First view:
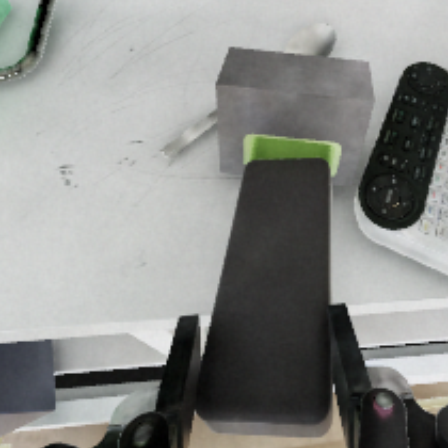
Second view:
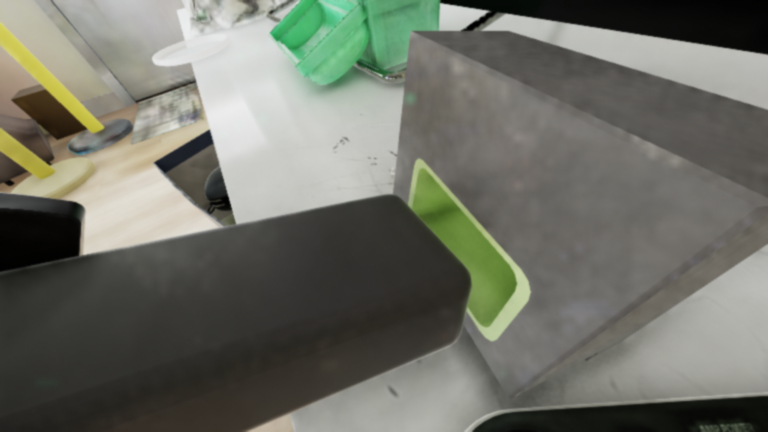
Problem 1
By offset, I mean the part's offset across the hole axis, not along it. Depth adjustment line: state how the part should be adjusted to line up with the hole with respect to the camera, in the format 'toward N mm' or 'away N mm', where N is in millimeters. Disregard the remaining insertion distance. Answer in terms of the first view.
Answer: toward 4.6 mm
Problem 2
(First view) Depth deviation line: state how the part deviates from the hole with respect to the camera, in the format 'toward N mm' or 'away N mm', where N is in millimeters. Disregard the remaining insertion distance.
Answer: away 4.6 mm
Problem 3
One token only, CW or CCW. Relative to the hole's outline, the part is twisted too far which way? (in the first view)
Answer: CCW
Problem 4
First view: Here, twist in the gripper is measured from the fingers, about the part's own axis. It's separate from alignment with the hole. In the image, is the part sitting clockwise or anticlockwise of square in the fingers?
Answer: anticlockwise
